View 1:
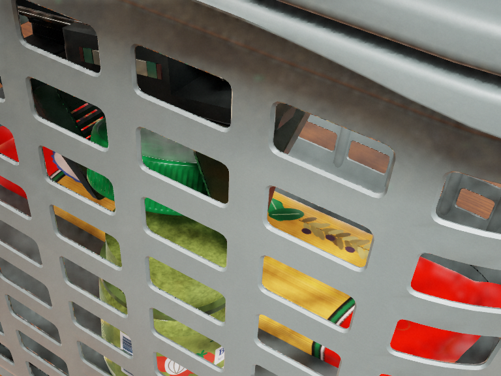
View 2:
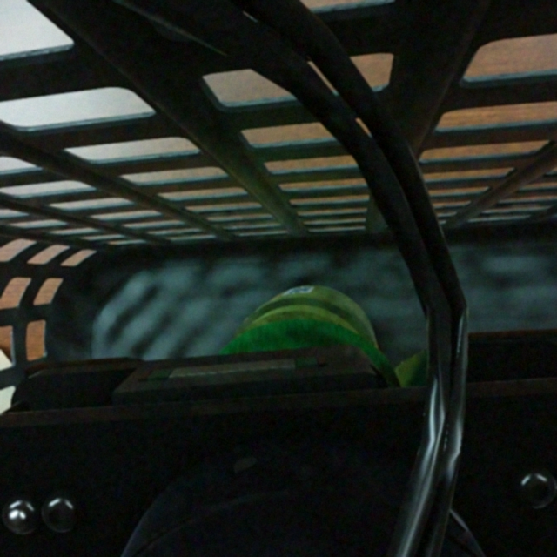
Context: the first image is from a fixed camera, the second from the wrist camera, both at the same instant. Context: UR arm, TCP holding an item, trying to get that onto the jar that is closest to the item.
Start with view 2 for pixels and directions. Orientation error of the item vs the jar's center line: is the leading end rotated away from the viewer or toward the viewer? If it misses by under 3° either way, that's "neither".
toward
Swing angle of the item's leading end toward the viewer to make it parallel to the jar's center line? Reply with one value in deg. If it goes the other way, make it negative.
-14
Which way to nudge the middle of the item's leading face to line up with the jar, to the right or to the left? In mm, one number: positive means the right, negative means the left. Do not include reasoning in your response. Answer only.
-4
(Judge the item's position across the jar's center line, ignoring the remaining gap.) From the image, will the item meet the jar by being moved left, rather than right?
Yes
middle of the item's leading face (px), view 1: [171, 182]
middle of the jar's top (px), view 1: [176, 229]
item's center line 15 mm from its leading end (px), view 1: [175, 147]
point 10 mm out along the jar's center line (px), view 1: [177, 211]
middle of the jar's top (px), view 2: [295, 389]
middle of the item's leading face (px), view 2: [299, 411]
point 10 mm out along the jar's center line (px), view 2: [292, 398]
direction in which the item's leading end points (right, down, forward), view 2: [0.02, -0.35, 0.94]
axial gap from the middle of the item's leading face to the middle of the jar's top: 23 mm
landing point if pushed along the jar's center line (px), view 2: [306, 390]
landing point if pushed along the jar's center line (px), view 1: [169, 225]
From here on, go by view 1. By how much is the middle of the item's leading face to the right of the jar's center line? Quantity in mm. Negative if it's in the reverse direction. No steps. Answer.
-3
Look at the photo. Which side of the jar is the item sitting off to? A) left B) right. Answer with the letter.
A
